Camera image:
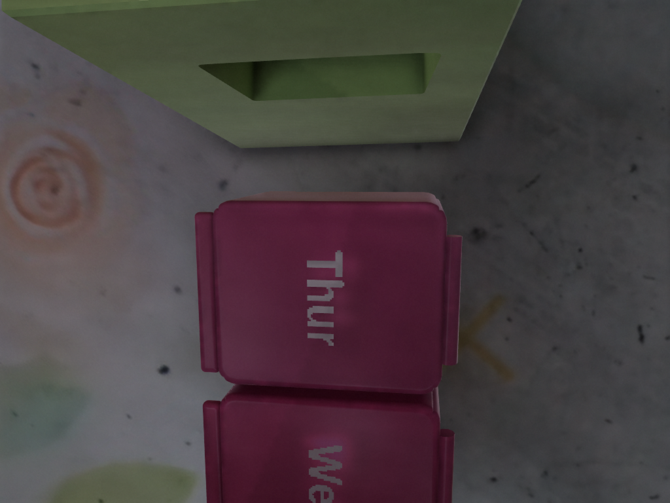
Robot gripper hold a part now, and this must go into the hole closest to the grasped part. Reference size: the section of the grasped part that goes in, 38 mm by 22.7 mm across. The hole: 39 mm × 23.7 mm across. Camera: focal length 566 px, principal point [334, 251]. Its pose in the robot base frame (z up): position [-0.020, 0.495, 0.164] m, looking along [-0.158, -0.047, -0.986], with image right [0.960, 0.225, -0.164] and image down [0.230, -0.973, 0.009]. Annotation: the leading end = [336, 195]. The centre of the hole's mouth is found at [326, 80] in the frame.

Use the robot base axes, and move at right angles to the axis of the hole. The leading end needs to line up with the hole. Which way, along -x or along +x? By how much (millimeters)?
-x, 3.4 mm
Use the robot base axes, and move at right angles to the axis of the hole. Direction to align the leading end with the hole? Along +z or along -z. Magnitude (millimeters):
-z, 11.4 mm
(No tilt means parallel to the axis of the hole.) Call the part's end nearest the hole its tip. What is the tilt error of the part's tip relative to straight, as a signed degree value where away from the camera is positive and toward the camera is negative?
-9°
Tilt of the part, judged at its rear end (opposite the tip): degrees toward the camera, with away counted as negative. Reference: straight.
-9°
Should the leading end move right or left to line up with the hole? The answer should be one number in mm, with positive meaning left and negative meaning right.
+1.5
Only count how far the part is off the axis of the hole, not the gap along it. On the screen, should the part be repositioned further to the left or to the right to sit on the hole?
It should be repositioned further to the left.
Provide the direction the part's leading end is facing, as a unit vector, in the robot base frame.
[-0.20, 0.97, 0.15]
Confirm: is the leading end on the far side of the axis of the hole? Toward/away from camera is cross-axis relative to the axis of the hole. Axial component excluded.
no
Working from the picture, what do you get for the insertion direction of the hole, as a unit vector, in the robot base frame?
[-0.24, 0.97, 0.00]
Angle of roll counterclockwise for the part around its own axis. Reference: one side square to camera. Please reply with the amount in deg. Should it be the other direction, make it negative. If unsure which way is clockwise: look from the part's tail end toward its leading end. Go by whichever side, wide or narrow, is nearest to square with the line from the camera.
+8
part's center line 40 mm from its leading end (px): [337, 434]
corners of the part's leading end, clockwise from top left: [211, 200], [256, 191], [439, 191], [445, 202]
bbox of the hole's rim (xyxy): [199, 53, 439, 100]
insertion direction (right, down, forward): [-0.01, -1.00, -0.01]
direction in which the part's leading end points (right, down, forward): [0.00, -0.99, -0.16]
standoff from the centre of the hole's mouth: 21.5 mm
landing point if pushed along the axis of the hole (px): [335, 57]
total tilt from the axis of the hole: 9 degrees
